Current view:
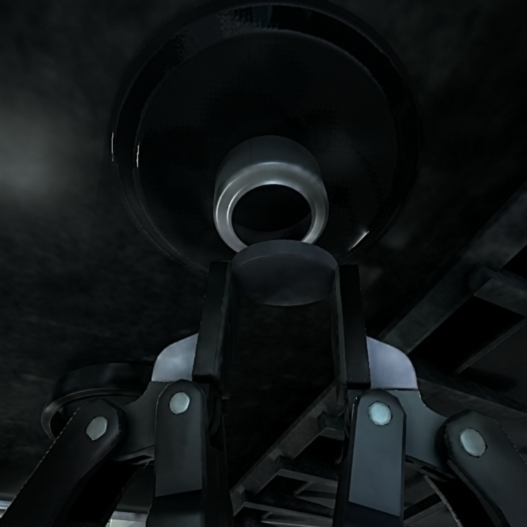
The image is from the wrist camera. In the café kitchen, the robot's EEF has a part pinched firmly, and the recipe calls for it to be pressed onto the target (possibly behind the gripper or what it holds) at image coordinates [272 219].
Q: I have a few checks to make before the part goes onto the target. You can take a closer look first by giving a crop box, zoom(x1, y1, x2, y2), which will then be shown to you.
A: zoom(160, 120, 350, 310)
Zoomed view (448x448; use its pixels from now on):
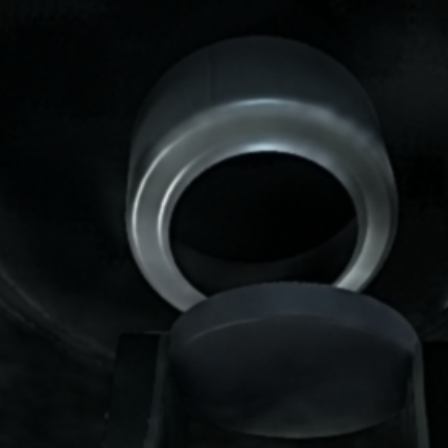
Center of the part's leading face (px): (292, 350)
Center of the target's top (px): (264, 234)
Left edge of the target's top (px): (164, 247)
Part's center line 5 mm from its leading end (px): (291, 381)
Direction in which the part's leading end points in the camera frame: [0.05, -0.86, 0.52]
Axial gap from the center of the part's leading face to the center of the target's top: 27.0 mm
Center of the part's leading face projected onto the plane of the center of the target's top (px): (277, 243)
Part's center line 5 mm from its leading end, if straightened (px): (295, 374)

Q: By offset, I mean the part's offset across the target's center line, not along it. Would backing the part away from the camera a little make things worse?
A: Yes

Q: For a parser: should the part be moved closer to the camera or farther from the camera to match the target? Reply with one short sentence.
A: It should be moved closer to the camera.

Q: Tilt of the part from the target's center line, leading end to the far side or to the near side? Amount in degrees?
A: 19.0° to the near side

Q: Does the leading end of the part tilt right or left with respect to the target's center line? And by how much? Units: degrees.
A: 7.2° right

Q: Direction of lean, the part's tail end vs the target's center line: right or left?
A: Left
